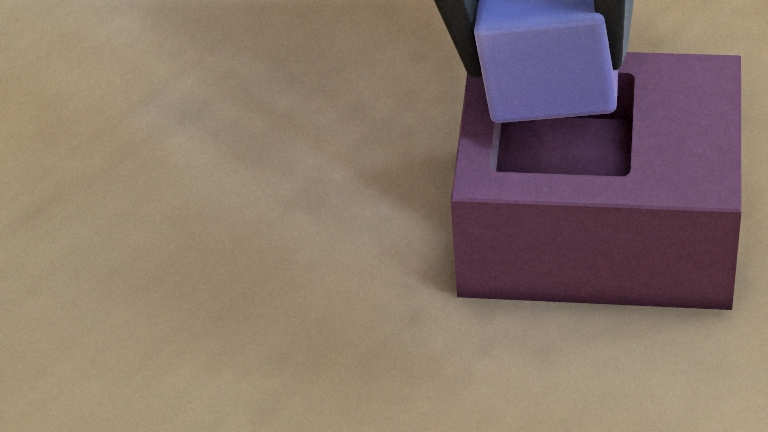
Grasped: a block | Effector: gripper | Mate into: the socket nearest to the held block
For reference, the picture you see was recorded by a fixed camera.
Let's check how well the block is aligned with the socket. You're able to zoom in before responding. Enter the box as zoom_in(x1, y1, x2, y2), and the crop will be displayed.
zoom_in(410, 0, 720, 310)
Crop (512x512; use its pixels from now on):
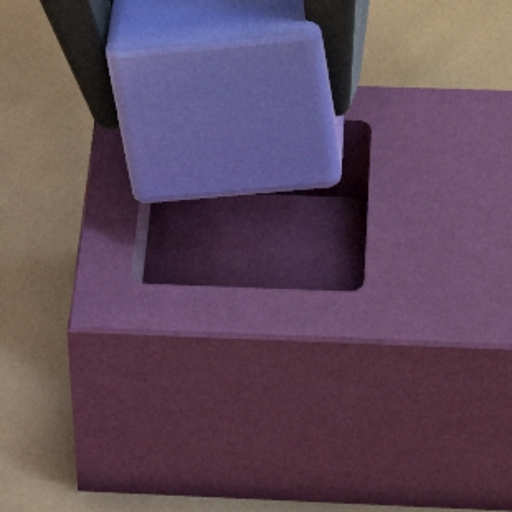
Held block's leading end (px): [242, 137]
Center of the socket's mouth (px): [253, 200]
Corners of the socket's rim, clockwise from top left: [149, 113], [372, 120], [363, 292], [130, 283]
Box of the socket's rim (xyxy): [130, 113, 372, 292]
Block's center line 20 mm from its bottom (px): [222, 15]
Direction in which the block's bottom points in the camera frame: [0.19, 0.78, 0.59]
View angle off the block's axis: 56°
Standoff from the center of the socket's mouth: 8 mm
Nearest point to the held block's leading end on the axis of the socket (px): [253, 158]
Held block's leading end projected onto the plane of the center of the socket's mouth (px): [243, 178]

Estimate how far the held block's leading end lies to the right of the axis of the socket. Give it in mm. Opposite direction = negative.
-1

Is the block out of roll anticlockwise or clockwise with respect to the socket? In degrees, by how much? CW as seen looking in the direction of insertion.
Anticlockwise, 1°

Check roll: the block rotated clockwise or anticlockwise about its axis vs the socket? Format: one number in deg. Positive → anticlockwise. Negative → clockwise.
1

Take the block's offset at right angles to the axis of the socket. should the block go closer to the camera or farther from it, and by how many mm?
closer to the camera, 4 mm

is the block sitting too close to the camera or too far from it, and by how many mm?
too far from the camera, 4 mm

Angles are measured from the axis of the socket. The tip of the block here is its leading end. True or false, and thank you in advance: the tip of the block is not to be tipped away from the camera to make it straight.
False

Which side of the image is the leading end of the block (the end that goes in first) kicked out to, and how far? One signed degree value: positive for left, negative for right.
-7°

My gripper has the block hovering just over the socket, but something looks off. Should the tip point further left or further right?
Further left.
